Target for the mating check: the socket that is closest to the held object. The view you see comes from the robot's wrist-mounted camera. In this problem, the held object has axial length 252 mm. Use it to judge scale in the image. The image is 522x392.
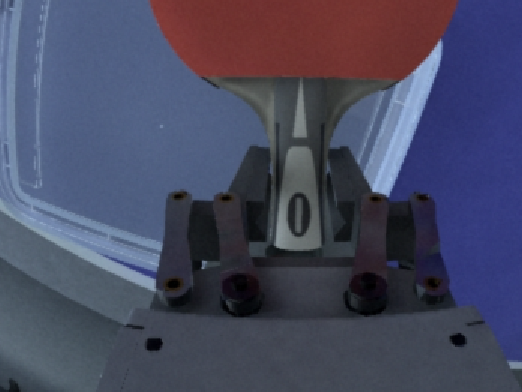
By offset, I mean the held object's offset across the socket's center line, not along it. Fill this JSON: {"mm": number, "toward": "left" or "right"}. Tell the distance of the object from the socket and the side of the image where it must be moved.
{"mm": 2.5, "toward": "left"}
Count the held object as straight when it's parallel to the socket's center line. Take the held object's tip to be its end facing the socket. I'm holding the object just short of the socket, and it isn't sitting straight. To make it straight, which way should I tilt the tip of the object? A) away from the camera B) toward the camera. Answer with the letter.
B
